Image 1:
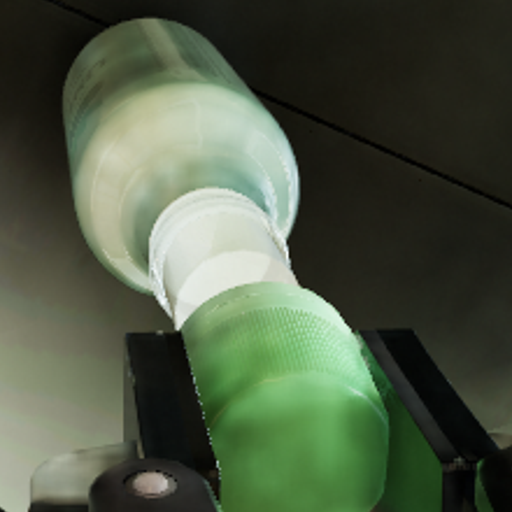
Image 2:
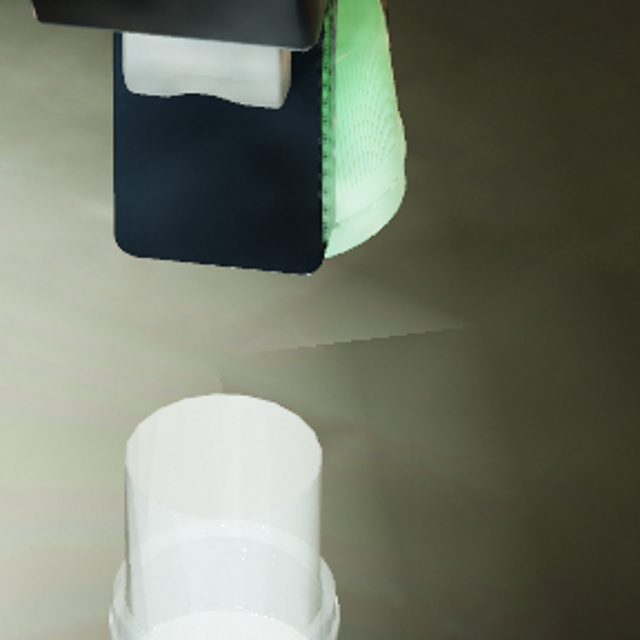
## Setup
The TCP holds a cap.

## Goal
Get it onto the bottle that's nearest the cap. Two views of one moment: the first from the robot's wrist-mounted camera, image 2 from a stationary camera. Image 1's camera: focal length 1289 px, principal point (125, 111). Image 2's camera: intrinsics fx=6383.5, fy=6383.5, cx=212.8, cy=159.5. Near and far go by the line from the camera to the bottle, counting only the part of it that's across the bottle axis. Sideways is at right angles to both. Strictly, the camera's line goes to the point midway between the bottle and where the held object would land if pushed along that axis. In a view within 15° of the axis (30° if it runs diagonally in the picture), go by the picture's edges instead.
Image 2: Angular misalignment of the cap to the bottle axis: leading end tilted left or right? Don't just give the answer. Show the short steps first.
Leading end at (284, 196)
10 mm back along its center line: (273, 117)
If it were straight, that would be at (285, 118)
The difference has a component of 12.2 px left
At about 9.81 px/mm, that's 12.2 / 9.81 = 1.2 mm
Its back end leans asin(1.2 / 10) = 7° that way, so its leading end points right
=> right
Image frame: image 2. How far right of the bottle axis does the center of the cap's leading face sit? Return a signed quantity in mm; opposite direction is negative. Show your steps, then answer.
Leading end at (284, 196), bottle at (223, 455)
Gap along the axis ≈ 33.3 mm
Pushed straight on, it lands at (283, 446)
Its miss has a component of 59.5 px right
Scale that way ≈ 9.44 px/mm
Offset = 59.5 / 9.44 = 6.3 mm
=> 6.3
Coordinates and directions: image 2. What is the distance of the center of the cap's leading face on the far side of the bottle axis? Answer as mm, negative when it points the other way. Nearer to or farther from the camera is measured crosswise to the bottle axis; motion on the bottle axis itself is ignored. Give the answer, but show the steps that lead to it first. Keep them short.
Image 2: leading end at (284, 196), bottle at (223, 455)
Image 1: leading end at (260, 364), bottle at (239, 312)
Let g be the gap along the axis, d the offset away from image 2's camera, and s the offset to the right in image 2
s ≈ 6.3 mm
In image 2 it looks 26.6 mm out along the axis: 0.77 g + 0.64 d = 26.6
In image 1 it looks -0.2 mm across the axis (right is positive): -0.98 d + 0.22 s = -0.2
Solving: g = 33.2 mm, d = 1.6 mm
=> 1.6
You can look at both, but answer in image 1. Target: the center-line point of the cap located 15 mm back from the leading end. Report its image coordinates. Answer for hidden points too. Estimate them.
(280, 428)
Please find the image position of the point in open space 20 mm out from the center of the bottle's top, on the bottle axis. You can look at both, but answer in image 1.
(261, 364)
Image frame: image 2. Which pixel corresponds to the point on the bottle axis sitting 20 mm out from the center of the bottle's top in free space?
(223, 306)
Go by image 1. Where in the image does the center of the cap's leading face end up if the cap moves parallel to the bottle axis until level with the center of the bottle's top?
(223, 277)
